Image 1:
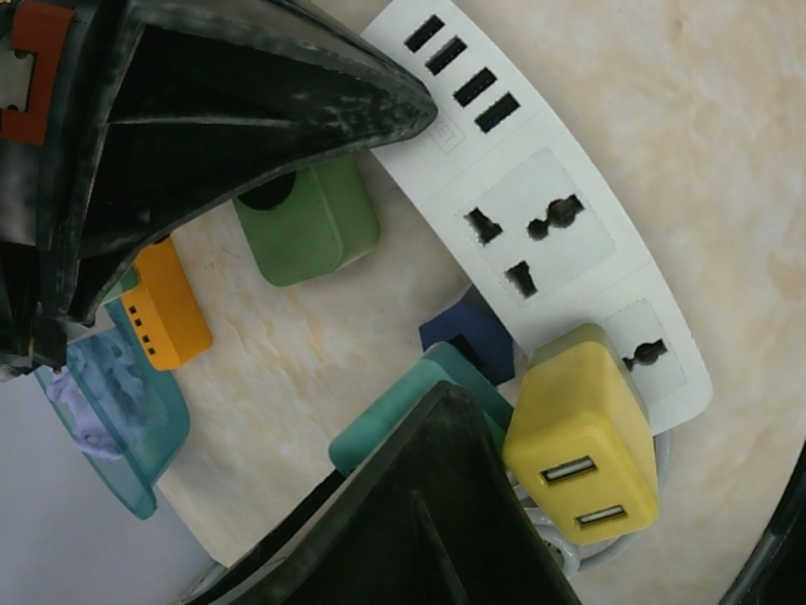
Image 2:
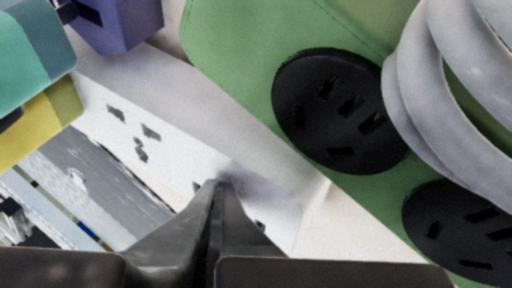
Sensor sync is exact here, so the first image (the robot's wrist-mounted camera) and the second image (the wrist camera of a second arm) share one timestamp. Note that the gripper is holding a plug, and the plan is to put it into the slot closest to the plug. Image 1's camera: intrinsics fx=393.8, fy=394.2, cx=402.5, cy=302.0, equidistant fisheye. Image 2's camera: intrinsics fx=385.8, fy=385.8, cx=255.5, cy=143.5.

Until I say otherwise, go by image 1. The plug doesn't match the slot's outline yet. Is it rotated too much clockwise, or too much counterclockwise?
It's rotated too much counterclockwise.

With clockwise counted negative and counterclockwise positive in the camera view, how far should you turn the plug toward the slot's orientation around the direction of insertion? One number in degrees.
-11.7°

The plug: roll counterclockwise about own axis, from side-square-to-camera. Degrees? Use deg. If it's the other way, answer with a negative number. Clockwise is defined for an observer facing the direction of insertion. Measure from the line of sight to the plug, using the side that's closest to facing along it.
-14.4

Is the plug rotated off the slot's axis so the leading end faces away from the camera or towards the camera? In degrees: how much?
away, 0.5 degrees

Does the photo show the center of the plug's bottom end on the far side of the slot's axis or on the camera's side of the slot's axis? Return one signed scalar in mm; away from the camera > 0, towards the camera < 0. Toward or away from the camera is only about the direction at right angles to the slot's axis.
4.9

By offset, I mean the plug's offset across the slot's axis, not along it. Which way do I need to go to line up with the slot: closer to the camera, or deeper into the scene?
Closer to the camera.

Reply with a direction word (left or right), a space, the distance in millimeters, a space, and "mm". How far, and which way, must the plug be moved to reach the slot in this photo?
left 8.9 mm

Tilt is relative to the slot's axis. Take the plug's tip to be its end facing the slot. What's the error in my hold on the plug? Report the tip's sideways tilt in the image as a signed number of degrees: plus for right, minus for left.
5.3°

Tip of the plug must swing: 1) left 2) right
1

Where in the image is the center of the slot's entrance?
[466, 353]

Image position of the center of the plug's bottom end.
[481, 376]

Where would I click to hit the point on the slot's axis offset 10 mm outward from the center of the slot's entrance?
[457, 367]

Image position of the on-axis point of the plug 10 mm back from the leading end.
[472, 390]

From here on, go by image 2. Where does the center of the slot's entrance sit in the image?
[86, 12]

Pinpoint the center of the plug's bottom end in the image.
[64, 5]

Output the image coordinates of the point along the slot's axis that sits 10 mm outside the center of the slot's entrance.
[64, 25]

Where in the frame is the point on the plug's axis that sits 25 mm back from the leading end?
[7, 36]

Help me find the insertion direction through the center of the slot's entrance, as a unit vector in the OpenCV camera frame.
[0.54, -0.63, 0.56]

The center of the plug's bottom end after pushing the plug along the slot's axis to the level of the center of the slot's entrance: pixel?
[68, 4]

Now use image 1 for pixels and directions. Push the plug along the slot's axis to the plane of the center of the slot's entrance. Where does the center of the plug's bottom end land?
[482, 374]
